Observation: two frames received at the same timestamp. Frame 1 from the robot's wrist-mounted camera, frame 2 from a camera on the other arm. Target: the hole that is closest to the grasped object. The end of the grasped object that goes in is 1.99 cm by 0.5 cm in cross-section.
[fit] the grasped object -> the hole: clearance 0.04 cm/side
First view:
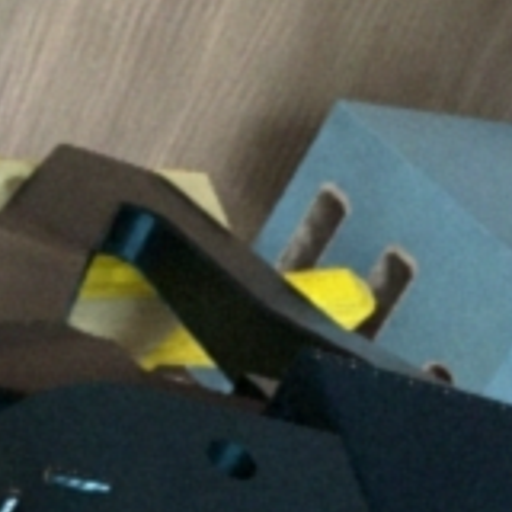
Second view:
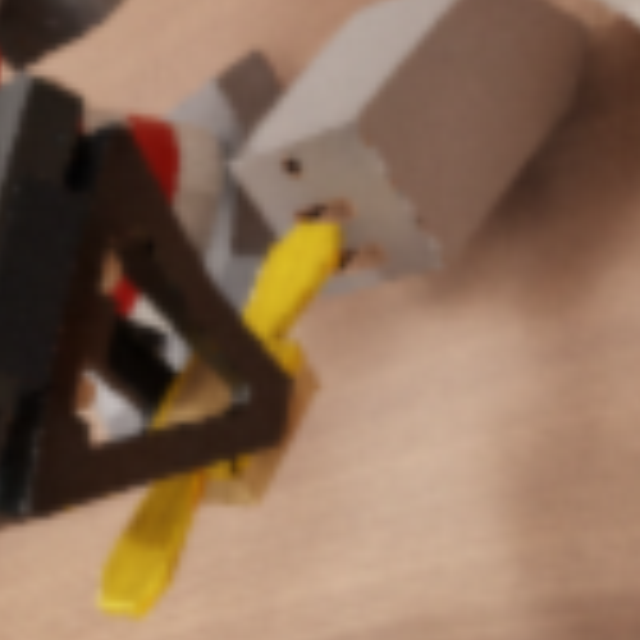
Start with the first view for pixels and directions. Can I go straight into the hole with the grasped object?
Not yet. Tilt the grasped object's tail end 4° to the near side, pivoting on its leading end. Twist it 19° counterclockwise, as seen from its tail end. Move the grasped object 1.7 mm to the near side. Then guide it straight in.
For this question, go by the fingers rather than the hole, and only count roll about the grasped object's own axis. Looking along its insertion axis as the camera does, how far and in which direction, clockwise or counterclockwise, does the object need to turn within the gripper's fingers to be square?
It needs to turn 18° counterclockwise in the fingers.
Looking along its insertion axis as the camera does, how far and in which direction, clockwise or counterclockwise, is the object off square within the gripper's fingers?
It's 18° clockwise off square in the fingers.
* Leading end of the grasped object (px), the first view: (345, 317)
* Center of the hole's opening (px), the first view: (366, 317)
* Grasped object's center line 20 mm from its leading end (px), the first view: (243, 321)
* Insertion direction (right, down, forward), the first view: [0.59, 0.08, 0.80]
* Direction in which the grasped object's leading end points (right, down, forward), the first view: [0.65, 0.09, 0.76]
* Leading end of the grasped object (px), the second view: (323, 227)
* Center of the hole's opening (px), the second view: (324, 214)
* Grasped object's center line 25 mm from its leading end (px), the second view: (268, 317)
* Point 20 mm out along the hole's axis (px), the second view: (275, 282)
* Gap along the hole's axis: 2.8 mm
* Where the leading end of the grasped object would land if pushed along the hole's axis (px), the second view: (329, 218)
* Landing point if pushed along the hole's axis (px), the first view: (356, 316)
